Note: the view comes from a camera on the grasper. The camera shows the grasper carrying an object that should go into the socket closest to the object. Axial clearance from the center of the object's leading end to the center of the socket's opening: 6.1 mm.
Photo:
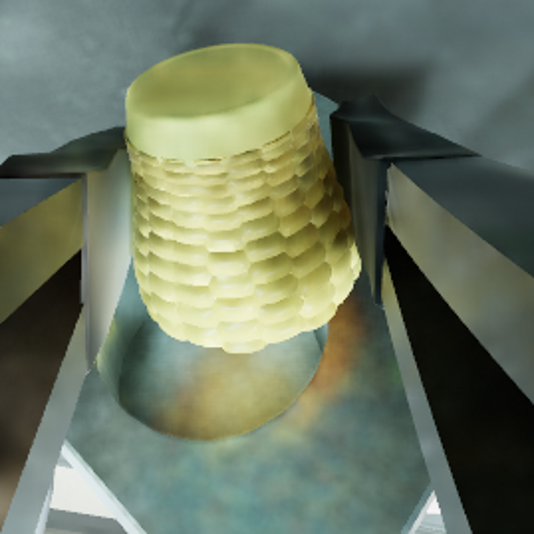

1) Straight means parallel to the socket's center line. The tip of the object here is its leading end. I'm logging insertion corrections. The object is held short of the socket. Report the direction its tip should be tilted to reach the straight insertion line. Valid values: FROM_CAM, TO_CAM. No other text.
FROM_CAM
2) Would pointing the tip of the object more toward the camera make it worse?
Yes
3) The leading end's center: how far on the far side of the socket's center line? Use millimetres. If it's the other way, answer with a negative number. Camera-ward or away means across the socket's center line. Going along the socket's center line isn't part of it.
4
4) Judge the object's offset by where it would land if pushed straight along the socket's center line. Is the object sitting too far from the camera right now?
Yes
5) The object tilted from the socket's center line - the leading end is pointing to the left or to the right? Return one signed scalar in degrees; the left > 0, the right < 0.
-4.5
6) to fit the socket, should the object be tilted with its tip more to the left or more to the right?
left
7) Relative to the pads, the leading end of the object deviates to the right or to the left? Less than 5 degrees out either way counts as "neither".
right
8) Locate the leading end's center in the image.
(251, 267)
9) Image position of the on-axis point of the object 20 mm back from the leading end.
(232, 172)
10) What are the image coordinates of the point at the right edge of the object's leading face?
(358, 244)
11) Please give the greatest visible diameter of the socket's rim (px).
238
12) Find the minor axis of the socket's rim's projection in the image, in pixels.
215
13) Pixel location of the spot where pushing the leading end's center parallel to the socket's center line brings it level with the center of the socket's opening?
(253, 285)
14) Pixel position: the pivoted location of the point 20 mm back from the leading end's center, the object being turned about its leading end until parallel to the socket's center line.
(246, 195)
